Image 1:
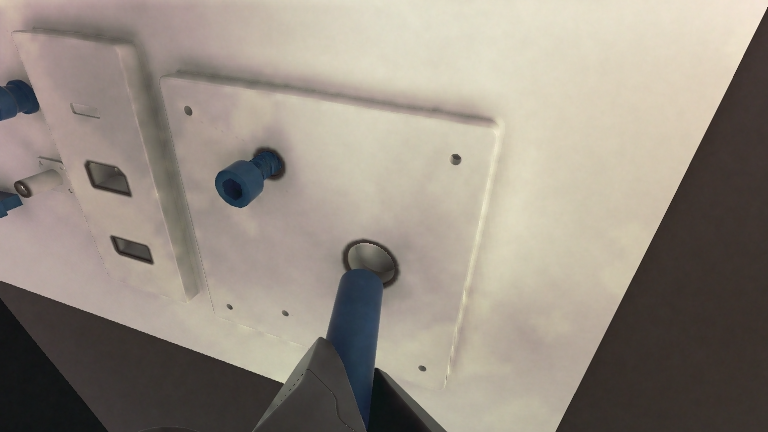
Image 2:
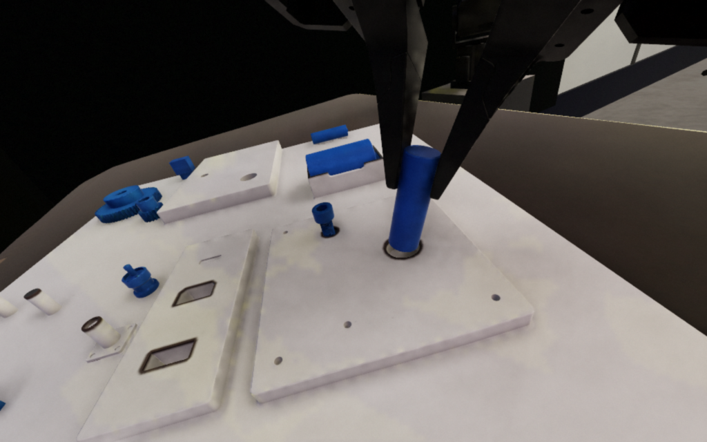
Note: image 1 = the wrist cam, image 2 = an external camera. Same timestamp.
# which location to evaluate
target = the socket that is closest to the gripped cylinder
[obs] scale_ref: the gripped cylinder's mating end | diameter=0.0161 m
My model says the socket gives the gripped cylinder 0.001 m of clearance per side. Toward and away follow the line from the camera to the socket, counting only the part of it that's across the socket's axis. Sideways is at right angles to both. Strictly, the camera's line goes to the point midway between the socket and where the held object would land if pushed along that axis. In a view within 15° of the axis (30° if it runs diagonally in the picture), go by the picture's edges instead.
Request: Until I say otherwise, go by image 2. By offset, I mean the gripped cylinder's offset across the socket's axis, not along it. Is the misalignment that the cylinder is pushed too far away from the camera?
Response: No
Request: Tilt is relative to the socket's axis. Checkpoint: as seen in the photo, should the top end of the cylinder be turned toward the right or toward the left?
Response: left
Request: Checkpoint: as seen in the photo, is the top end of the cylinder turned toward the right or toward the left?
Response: right
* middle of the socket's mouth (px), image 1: (370, 265)
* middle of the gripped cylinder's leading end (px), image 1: (361, 285)
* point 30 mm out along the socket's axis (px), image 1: (333, 324)
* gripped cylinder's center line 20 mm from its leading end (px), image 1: (353, 330)
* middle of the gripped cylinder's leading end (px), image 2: (403, 242)
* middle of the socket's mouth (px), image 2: (402, 246)
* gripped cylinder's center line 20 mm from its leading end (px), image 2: (410, 210)
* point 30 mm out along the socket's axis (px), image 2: (396, 199)
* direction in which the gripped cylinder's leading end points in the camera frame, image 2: [-0.06, 0.82, 0.57]
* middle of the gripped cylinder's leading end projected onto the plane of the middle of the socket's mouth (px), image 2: (404, 251)
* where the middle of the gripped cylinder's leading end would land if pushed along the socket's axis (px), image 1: (367, 274)
